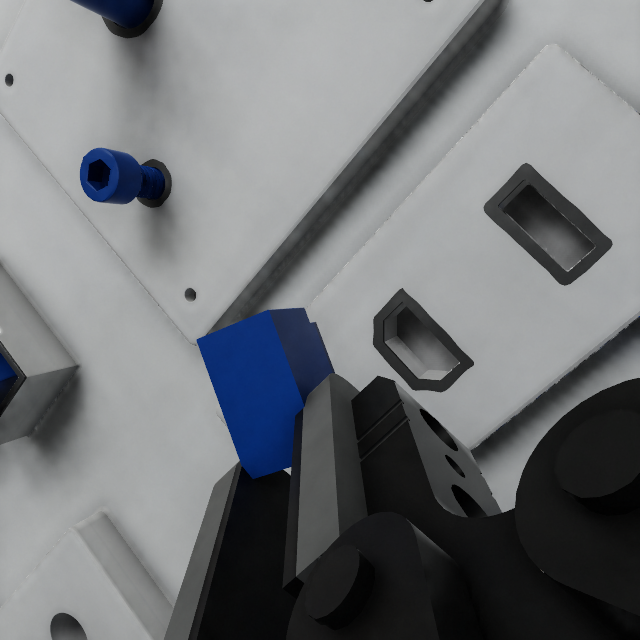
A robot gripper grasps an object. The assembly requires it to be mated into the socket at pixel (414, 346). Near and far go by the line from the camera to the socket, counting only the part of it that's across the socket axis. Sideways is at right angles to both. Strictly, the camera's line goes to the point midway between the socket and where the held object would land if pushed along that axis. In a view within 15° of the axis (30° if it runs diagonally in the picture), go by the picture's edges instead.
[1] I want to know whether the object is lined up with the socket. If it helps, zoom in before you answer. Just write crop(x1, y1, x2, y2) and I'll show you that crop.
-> crop(190, 230, 530, 570)
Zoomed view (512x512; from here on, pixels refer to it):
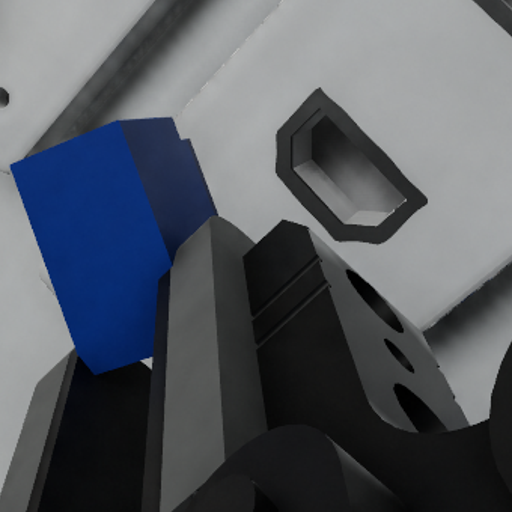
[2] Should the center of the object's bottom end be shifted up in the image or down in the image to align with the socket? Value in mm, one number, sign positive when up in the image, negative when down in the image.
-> -5.1
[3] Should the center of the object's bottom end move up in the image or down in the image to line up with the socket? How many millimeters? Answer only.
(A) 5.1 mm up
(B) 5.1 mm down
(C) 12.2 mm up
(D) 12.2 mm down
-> B
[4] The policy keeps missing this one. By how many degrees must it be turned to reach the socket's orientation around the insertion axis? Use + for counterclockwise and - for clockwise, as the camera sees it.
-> 22°
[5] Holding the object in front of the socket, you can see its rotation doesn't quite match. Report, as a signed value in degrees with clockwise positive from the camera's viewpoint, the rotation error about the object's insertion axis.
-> +22 degrees
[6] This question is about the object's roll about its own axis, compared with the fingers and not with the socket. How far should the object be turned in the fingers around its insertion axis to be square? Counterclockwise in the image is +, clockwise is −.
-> 23°
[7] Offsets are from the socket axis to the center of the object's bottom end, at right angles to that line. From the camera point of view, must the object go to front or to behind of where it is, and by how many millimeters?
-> To front, 9.1 mm
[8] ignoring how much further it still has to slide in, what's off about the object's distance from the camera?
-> it's too far
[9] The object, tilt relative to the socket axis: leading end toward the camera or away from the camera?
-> away
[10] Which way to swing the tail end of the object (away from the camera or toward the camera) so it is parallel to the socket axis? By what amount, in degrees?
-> away, 9 deg
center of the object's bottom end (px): (184, 213)
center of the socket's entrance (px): (337, 175)
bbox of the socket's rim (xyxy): [293, 114, 401, 227]
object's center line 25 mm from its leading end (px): (104, 249)
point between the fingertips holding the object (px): (205, 397)
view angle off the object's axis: 19 deg
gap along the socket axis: 31.5 mm
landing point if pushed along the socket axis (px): (271, 172)
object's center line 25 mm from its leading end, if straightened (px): (70, 267)
